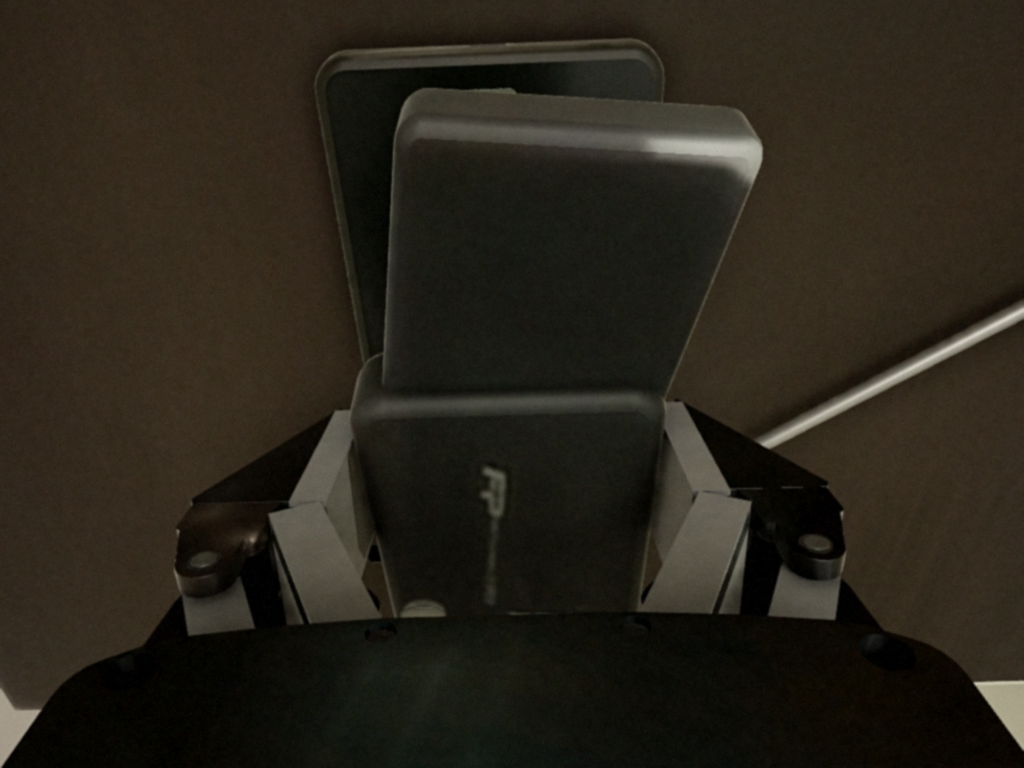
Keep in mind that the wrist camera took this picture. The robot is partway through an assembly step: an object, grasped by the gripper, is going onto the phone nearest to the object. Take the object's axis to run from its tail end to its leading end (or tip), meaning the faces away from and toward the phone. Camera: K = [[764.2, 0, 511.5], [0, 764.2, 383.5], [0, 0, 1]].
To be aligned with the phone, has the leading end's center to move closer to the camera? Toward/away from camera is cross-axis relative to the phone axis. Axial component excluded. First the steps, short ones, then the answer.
Leading end at (518, 410), phone at (503, 363)
Gap along the axis ≈ 35.8 mm
Pushed straight on, it lands at (514, 320)
Its miss has a component of 42.3 px closer to the camera
Scale that way ≈ 3.37 px/mm
Offset = 42.3 / 3.37 = 12.6 mm
So: No

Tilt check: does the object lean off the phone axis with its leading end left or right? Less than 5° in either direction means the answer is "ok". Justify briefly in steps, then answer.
Leading end at (518, 410)
10 mm back along its center line: (519, 444)
If it were straight, that would be at (519, 441)
The difference has a component of 0.5 px left
At about 5.08 px/mm, that's 0.5 / 5.08 = 0.1 mm
Its tail end leans asin(0.1 / 10) = 1° that way, so its leading end points right
So: ok

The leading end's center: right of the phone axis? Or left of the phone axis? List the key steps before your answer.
Leading end at (518, 410), phone at (503, 363)
Gap along the axis ≈ 35.8 mm
Pushed straight on, it lands at (514, 320)
Its miss has a component of 12.8 px right
Scale that way ≈ 4.01 px/mm
Offset = 12.8 / 4.01 = 3.2 mm
So: Right

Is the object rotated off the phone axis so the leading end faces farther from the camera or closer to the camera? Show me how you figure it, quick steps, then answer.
If it were straight, the object would be seen about 38° from end-on
It's seen about 42° from end-on
Its tail end leans 42 - 38 = 4° farther from the camera, so its leading end points closer to the camera
So: Closer
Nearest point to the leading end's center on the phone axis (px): (504, 456)
